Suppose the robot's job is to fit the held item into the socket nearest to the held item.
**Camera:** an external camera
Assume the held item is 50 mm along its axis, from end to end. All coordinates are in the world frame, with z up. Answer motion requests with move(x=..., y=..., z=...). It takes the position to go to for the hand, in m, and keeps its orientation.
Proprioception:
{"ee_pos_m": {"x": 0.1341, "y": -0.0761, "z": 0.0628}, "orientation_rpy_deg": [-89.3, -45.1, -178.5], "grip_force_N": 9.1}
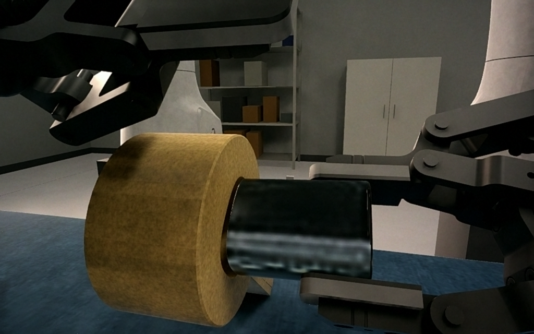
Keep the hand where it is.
move(x=0.1341, y=-0.0761, z=0.0628)
